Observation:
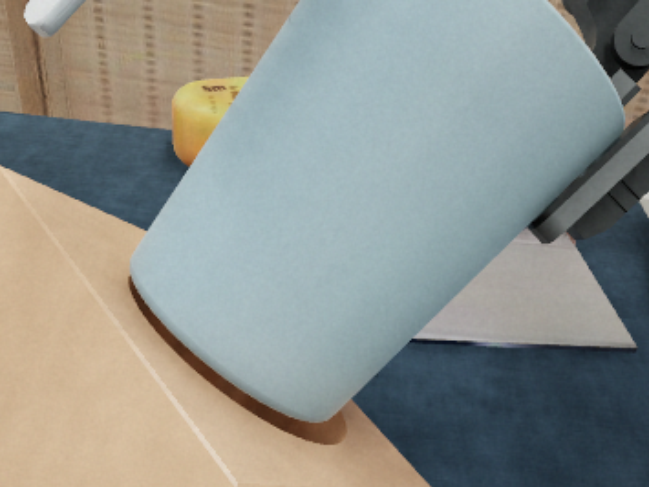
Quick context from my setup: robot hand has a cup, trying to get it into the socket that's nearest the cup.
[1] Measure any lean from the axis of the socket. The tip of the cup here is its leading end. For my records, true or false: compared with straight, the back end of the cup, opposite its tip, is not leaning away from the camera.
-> False
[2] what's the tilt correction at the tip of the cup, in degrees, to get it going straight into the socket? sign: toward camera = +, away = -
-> -2°
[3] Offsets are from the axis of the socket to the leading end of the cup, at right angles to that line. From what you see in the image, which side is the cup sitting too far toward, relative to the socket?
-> The left
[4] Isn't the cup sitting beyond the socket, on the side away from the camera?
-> No
